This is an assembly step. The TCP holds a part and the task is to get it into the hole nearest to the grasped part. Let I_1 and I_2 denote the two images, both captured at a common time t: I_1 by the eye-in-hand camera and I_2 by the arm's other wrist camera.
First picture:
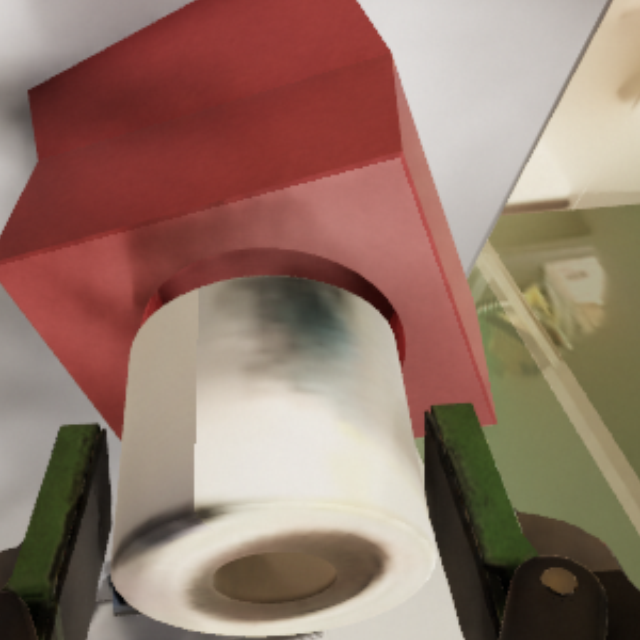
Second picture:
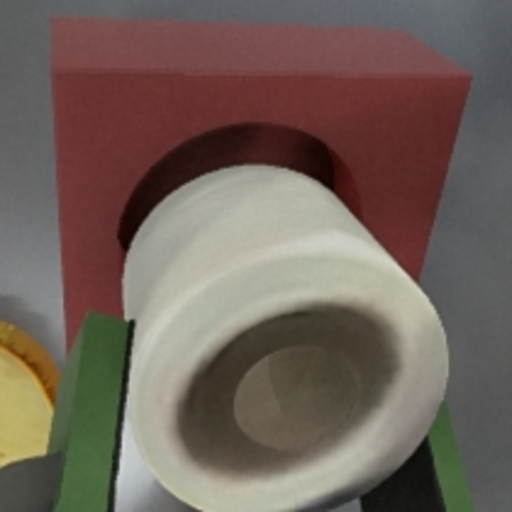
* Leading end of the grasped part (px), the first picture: [263, 359]
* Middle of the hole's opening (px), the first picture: [272, 348]
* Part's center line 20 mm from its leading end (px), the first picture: [267, 442]
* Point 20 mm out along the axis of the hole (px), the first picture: [266, 419]
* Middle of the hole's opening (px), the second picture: [244, 240]
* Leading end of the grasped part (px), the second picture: [246, 281]
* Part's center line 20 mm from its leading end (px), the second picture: [264, 323]
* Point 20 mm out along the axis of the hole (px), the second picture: [265, 287]
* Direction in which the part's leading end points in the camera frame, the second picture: [-0.19, -0.39, 0.90]
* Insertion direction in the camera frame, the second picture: [-0.24, -0.52, 0.82]
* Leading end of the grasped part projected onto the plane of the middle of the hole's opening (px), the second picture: [238, 261]
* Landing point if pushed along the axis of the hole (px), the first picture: [266, 330]
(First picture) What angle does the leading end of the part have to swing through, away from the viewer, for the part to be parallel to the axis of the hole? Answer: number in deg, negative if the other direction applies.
6
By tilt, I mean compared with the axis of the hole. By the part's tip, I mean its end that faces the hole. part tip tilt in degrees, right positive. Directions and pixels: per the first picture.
-7
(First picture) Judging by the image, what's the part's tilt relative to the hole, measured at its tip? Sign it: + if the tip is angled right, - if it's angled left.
-7°
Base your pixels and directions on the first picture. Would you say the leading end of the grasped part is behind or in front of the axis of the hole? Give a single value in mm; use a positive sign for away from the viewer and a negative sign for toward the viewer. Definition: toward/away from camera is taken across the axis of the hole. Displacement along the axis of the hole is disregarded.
-6
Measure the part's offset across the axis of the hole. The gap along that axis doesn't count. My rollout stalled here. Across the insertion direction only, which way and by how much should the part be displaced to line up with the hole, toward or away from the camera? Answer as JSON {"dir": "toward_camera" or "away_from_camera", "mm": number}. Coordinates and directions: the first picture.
{"dir": "away_from_camera", "mm": 6}
